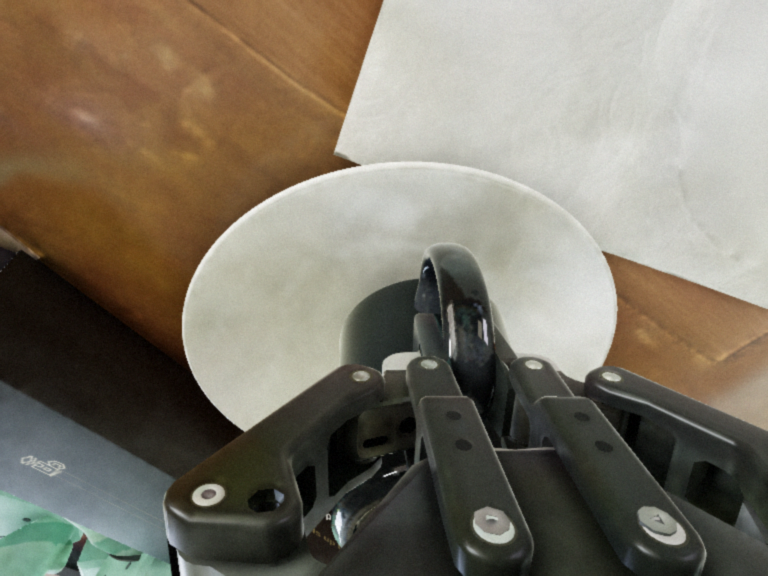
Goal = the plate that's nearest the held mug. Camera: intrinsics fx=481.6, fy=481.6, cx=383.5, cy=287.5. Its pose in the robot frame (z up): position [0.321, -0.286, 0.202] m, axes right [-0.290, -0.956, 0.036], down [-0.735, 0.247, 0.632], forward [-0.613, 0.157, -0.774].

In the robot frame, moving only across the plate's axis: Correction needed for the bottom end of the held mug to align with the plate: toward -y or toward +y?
+y
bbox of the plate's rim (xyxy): [187, 171, 608, 469]
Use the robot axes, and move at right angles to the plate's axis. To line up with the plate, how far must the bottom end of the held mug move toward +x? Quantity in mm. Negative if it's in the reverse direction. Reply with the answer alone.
-12
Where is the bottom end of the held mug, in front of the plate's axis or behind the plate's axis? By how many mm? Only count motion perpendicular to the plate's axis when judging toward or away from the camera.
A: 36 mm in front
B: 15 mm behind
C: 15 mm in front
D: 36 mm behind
C
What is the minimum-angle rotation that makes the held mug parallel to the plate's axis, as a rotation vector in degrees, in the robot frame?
[0, -1, 0]
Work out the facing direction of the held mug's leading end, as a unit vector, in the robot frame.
[-0.01, 0.00, -1.00]
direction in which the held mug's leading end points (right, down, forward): [-0.03, -0.63, 0.78]
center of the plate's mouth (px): [398, 360]
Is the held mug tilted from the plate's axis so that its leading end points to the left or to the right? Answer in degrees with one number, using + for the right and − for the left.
0
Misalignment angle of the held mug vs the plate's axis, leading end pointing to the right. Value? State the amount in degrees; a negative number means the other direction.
0
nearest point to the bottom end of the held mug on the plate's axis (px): [399, 363]
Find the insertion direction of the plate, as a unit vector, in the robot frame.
[0.00, 0.00, -1.00]
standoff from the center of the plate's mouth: 2 mm
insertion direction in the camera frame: [-0.04, -0.63, 0.77]
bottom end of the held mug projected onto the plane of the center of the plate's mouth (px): [421, 338]
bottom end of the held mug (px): [422, 341]
